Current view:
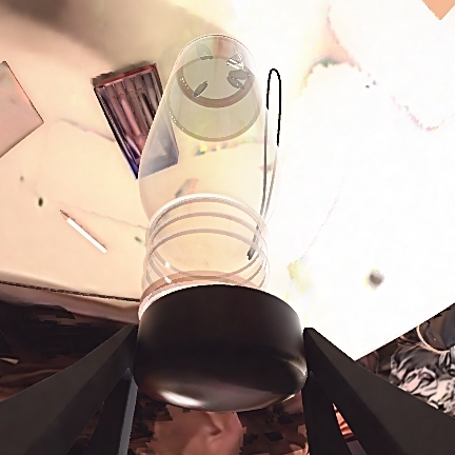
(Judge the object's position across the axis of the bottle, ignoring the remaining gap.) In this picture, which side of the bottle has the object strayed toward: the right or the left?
It has strayed toward the right.
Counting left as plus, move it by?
5.5 mm
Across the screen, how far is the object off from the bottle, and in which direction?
5.5 mm to the right
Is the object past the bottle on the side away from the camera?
No
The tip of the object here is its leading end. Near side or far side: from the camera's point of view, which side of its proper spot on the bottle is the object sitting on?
Near side
